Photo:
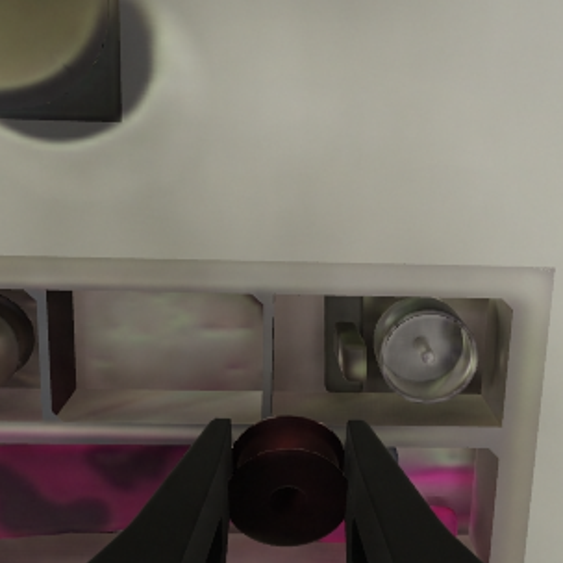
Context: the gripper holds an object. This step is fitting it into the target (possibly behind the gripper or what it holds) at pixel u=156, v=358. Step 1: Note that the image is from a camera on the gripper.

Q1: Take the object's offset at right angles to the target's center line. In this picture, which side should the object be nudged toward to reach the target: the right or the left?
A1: It should be nudged toward the left.
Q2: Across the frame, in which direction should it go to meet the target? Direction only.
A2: left
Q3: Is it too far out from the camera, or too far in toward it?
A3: Too far out from the camera, 3 mm.
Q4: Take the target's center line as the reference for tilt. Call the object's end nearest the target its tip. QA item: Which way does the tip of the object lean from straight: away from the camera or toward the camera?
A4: The tip leans 11.0° toward the camera.
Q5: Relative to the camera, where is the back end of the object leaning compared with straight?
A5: Away from the camera
